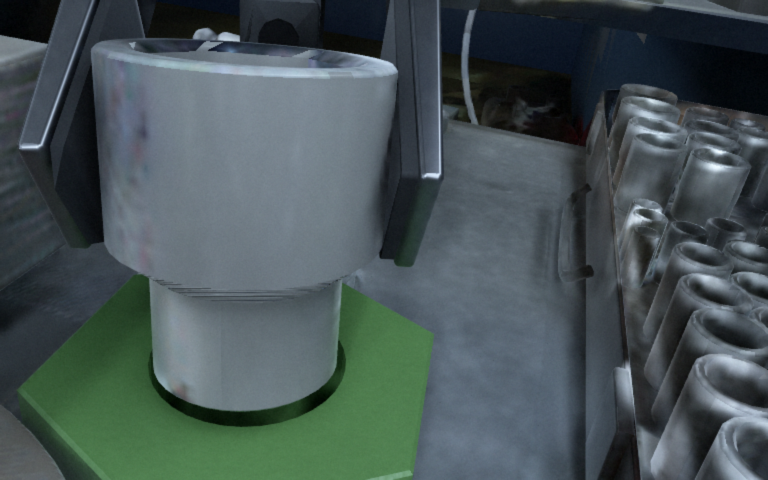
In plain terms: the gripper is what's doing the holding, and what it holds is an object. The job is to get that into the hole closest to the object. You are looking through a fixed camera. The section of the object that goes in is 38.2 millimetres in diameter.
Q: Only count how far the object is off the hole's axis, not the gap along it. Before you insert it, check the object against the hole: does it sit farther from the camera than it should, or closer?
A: Closer

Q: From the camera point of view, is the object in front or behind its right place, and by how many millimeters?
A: In front, 4.6 mm

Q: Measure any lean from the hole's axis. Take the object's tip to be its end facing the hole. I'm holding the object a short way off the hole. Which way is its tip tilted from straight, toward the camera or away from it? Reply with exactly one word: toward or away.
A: toward

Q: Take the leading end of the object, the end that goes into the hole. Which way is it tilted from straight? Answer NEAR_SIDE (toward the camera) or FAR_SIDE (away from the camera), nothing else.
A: NEAR_SIDE
